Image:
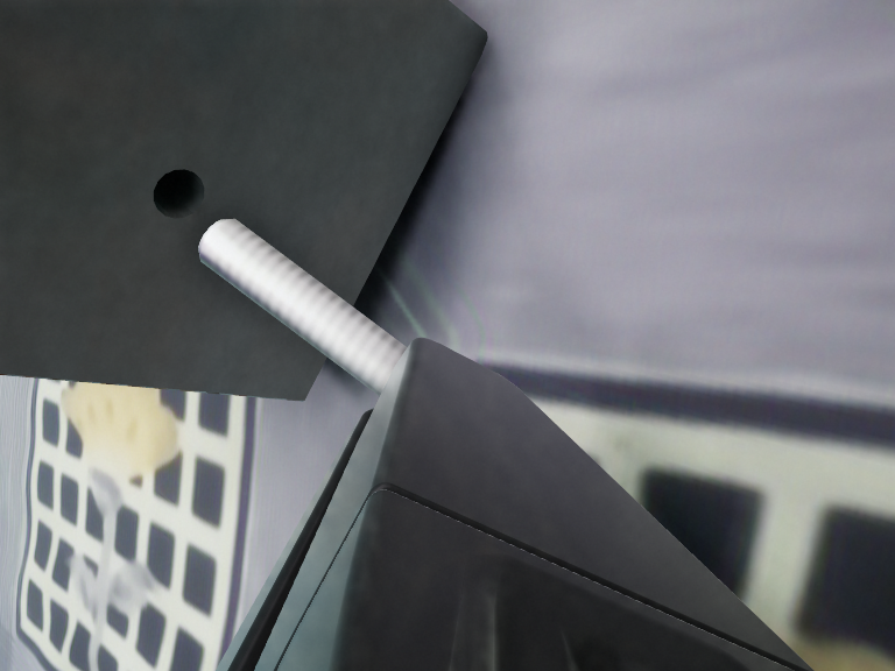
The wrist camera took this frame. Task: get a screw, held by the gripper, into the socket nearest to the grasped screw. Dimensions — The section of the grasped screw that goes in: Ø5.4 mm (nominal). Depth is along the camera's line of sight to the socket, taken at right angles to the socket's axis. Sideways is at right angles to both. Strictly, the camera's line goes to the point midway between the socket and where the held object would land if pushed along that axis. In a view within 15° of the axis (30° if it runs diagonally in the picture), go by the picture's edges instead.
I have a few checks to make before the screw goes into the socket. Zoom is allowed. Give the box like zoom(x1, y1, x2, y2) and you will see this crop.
zoom(20, 0, 540, 520)
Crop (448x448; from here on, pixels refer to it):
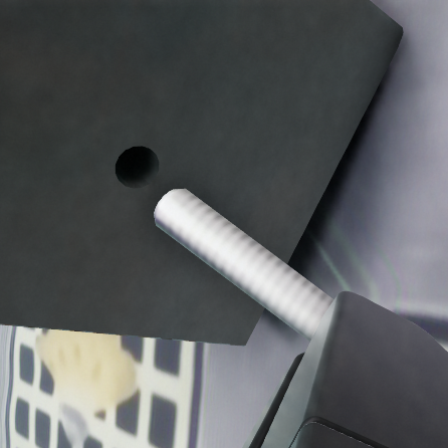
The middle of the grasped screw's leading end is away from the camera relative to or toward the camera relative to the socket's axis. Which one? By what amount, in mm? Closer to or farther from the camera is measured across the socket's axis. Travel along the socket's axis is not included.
Toward, 4 mm
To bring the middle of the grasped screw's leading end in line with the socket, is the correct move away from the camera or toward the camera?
Away
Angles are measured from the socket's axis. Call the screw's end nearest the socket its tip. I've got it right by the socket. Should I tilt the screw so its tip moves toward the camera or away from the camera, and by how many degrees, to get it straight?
Tip away from the camera, 32°
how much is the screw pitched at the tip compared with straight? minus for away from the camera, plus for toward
+32°
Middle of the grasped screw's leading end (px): (166,203)
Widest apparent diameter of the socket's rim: 46 px
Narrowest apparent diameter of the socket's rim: 41 px
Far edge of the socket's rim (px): (152,181)
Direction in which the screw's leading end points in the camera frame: [-0.80, -0.60, 0.06]
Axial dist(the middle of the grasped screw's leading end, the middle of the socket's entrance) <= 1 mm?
No
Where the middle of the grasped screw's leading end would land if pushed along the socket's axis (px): (113,153)
